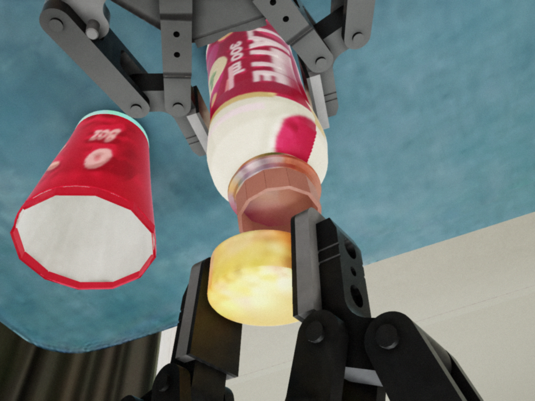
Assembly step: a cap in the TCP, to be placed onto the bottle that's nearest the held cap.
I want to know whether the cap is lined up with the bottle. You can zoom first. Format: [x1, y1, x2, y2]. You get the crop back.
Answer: [140, 130, 390, 380]
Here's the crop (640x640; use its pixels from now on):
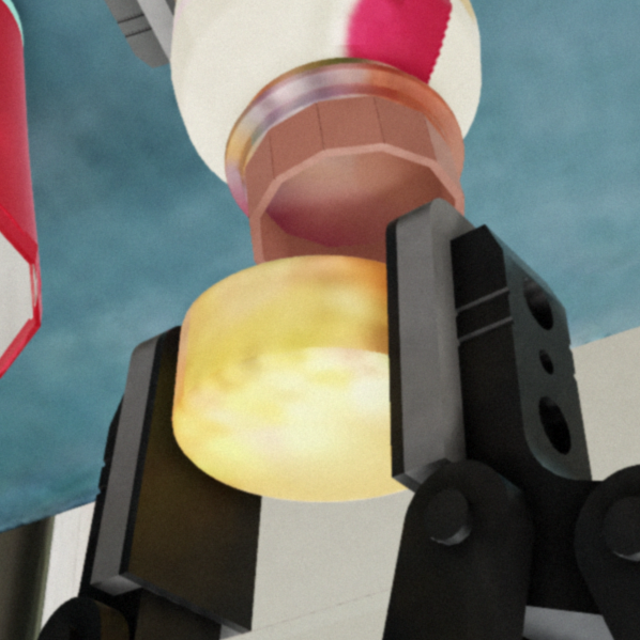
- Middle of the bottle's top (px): (357, 230)
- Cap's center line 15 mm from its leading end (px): (321, 431)
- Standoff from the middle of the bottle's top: 21.2 mm
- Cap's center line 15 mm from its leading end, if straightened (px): (337, 421)
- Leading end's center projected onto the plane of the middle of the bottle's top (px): (308, 231)
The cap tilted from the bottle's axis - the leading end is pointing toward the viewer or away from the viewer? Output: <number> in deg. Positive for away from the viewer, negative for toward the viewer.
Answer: -7
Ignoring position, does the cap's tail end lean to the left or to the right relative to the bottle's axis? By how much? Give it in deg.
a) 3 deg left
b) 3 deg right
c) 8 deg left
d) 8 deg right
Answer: c
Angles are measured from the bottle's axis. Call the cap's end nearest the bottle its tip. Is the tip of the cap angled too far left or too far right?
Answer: Too far right
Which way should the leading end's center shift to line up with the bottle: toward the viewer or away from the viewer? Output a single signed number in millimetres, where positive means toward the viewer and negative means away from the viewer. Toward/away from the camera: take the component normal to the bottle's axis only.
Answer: -1.5
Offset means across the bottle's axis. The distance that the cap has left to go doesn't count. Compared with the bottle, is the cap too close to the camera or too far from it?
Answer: Too close
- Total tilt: 11 deg
